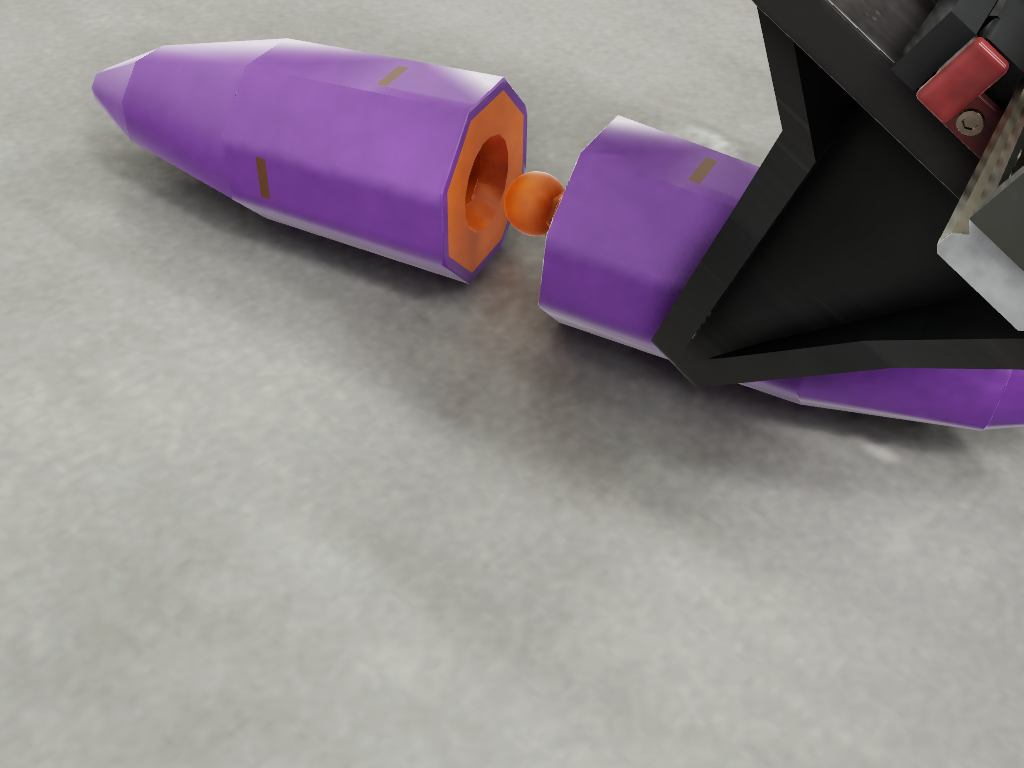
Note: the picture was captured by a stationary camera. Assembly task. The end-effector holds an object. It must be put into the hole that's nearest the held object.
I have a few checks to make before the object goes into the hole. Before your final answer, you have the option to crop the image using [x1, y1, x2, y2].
[310, 50, 610, 350]
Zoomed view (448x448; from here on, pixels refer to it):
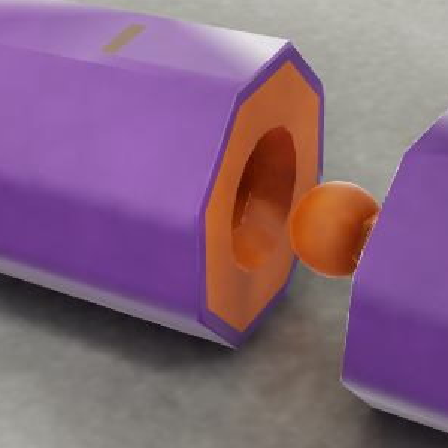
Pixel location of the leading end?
x=295, y=214
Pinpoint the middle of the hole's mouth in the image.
x=264, y=198
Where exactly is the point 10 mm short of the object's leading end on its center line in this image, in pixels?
x=373, y=242
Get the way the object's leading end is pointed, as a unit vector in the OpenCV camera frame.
[-0.88, -0.36, 0.30]
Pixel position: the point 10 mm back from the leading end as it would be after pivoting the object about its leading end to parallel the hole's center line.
x=375, y=236
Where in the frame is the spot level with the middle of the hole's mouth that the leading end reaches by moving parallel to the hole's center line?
x=257, y=204
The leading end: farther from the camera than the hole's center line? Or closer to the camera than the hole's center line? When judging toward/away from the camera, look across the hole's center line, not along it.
Closer
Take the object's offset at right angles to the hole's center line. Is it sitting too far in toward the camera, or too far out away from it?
Too far in toward the camera
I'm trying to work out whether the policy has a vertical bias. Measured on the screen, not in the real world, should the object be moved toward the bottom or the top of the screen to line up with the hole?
Top
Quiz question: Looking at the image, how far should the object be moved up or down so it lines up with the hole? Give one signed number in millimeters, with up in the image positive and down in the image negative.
+0.9 mm
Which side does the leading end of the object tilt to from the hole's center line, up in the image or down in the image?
Up
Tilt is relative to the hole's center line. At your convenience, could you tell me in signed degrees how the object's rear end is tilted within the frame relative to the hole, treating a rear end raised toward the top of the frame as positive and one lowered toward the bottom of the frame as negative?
-4°
